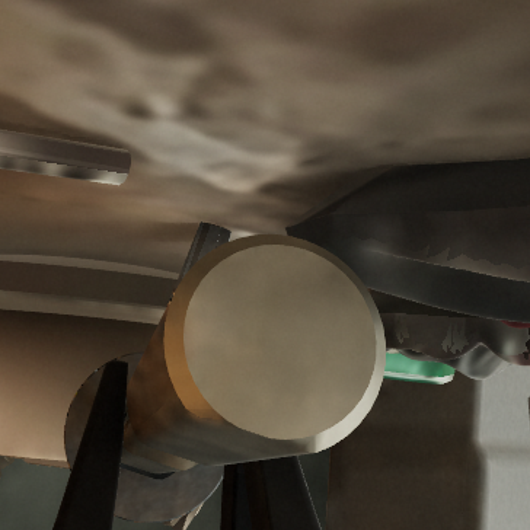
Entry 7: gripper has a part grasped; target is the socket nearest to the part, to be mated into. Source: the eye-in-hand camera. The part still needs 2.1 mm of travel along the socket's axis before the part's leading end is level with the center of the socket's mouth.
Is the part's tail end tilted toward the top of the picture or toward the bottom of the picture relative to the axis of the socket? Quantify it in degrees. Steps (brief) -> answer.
Leading end at x=145, y=435
50 mm back along its center line: x=169, y=419
If it were straight, that would be at x=124, y=450
The difference has a component of 31.7 px toward the top of the picture
At about 5.35 px/mm, that's 31.7 / 5.35 = 5.9 mm
Its tail end leans asin(5.9 / 50) = 7° that way, so its leading end points toward the bottom of the picture
Final answer: Up, 7°
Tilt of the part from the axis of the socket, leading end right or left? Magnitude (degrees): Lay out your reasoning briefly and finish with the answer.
Leading end at x=145, y=435
50 mm back along its center line: x=169, y=419
If it were straight, that would be at x=124, y=450
The difference has a component of 43.8 px right
At about 5.28 px/mm, that's 43.8 / 5.28 = 8.3 mm
Its tail end leans asin(8.3 / 50) = 10° that way, so its leading end points left
Final answer: Left, 10°
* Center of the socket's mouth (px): x=148, y=436
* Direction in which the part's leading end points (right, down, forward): [-0.13, 0.23, 0.96]
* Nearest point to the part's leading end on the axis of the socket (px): x=147, y=436
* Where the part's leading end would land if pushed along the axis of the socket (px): x=146, y=435
